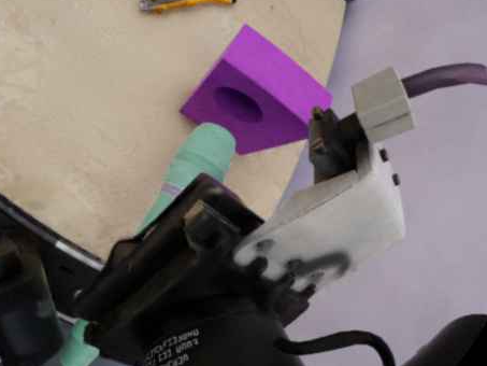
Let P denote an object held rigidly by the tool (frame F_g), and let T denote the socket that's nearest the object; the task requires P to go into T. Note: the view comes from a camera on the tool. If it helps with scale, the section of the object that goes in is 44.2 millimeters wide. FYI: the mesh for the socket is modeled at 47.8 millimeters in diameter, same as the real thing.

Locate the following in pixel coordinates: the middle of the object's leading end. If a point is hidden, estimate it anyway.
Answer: [218, 133]
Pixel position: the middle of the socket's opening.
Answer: [237, 105]
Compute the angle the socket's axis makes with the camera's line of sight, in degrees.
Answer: 63
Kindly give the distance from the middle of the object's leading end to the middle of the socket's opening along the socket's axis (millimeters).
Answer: 24.6
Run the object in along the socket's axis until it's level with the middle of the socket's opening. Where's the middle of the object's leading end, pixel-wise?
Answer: [231, 111]
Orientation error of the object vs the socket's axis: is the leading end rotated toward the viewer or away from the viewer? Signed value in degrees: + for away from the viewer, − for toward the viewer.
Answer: 7
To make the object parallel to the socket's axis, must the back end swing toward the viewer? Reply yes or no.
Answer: no
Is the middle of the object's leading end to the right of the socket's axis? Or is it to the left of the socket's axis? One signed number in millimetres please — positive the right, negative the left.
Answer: -1.9
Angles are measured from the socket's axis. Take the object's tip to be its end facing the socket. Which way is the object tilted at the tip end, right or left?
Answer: Left
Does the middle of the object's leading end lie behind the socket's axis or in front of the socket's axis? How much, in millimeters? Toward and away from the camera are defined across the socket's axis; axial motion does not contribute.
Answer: 14.8 mm behind
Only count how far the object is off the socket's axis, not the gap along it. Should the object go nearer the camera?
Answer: Yes
